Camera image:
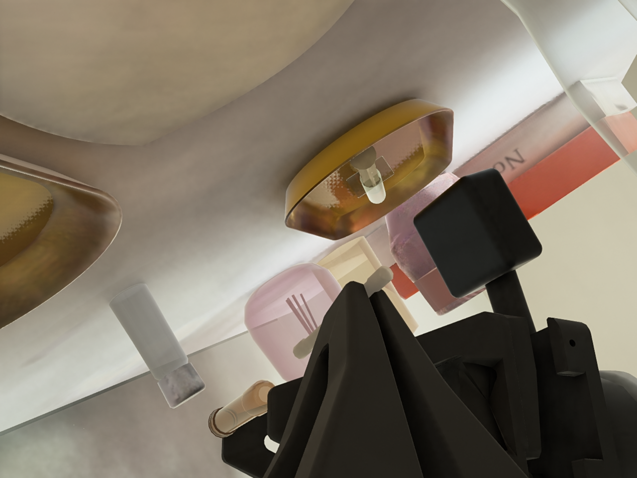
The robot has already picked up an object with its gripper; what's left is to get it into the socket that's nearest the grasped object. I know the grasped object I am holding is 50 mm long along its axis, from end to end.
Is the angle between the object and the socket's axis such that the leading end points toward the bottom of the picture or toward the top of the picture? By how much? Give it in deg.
0 deg
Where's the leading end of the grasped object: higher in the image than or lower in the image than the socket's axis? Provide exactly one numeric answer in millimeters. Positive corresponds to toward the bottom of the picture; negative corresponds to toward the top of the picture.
-4.9
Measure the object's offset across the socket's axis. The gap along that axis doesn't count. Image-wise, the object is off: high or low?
High
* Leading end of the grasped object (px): (299, 351)
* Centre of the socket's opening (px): (266, 394)
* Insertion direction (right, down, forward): [-0.38, 0.45, 0.81]
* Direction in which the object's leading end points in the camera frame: [-0.38, 0.46, 0.80]
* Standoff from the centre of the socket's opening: 24.6 mm
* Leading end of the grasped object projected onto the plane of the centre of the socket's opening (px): (270, 378)
